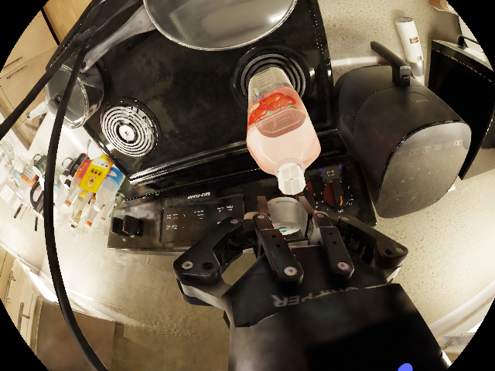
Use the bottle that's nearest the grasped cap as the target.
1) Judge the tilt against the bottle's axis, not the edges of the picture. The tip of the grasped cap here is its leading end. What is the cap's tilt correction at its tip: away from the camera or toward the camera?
The tip needs 6° away from the camera.

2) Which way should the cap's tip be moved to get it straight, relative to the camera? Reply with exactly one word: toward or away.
away

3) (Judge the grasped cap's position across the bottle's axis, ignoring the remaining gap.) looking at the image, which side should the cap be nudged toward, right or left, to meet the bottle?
right

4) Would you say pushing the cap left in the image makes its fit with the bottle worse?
Yes
